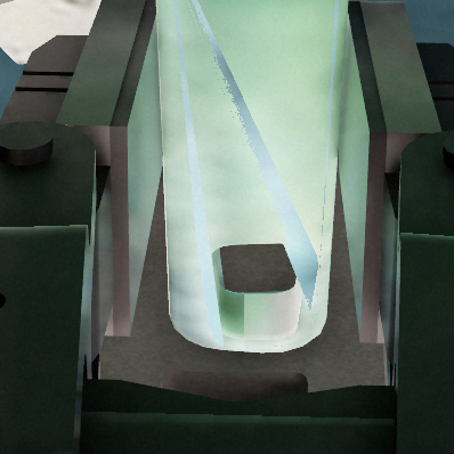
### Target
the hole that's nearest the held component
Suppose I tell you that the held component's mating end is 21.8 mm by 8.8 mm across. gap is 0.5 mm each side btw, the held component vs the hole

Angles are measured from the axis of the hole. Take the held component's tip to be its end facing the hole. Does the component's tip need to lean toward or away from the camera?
It needs to lean away from the camera.

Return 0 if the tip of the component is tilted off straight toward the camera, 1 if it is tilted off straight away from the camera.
0

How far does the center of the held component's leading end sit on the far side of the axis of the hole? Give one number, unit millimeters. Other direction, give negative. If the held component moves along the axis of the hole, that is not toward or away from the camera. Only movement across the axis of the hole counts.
1

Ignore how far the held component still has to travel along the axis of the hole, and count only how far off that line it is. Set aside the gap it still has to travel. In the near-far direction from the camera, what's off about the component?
It's too far from the camera.

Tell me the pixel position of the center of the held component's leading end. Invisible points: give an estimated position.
(250, 328)

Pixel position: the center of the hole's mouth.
(233, 401)

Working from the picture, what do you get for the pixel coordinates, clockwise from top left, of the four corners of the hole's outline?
(162, 371), (307, 372), (308, 434), (157, 432)

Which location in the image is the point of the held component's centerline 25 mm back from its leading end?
(252, 226)

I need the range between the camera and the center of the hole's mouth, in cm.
21.9 cm

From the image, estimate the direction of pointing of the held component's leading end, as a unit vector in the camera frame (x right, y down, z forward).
[-0.01, 0.75, 0.66]

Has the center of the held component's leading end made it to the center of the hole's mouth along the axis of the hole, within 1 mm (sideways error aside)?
No

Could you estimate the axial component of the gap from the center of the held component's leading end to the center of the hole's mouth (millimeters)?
20 mm

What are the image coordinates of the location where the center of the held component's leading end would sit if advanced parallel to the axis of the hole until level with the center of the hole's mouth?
(253, 392)

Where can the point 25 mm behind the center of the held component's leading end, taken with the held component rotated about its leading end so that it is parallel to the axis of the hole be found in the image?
(246, 234)
